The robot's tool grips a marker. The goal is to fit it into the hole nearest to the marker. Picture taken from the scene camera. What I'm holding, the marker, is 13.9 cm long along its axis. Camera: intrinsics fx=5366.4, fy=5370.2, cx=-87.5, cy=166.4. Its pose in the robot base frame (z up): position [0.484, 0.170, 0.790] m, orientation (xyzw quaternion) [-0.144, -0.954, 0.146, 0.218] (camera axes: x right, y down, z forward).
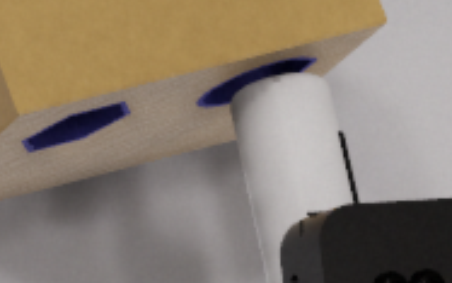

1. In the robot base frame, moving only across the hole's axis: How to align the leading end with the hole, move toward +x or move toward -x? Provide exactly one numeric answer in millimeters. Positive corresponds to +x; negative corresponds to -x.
1.2
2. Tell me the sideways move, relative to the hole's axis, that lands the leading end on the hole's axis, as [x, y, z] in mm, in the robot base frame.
[1.2, 0.0, -3.3]
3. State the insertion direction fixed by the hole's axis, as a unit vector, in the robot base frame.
[0.00, -1.00, 0.00]
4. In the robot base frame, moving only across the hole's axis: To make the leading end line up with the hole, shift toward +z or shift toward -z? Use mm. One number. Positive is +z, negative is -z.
-3.3
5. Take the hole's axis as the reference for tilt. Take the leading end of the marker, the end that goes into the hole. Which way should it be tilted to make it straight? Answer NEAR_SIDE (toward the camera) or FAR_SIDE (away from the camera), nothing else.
NEAR_SIDE
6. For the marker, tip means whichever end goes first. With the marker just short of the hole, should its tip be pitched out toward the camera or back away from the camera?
Out toward the camera
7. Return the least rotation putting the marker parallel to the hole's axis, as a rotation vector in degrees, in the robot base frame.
[-1, 0, 10]
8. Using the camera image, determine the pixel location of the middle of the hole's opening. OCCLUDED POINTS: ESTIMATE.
(256, 81)
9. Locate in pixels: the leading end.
(277, 88)
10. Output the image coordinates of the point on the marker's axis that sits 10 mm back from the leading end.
(289, 143)
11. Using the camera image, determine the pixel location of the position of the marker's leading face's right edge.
(326, 76)
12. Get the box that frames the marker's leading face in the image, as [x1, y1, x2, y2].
[228, 69, 326, 106]
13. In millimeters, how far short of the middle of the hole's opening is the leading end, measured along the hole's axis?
2.8 mm
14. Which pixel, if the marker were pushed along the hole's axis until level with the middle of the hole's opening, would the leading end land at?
(271, 72)
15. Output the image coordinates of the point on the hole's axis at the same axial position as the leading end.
(262, 96)
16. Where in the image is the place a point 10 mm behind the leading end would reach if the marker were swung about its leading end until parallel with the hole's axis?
(298, 142)
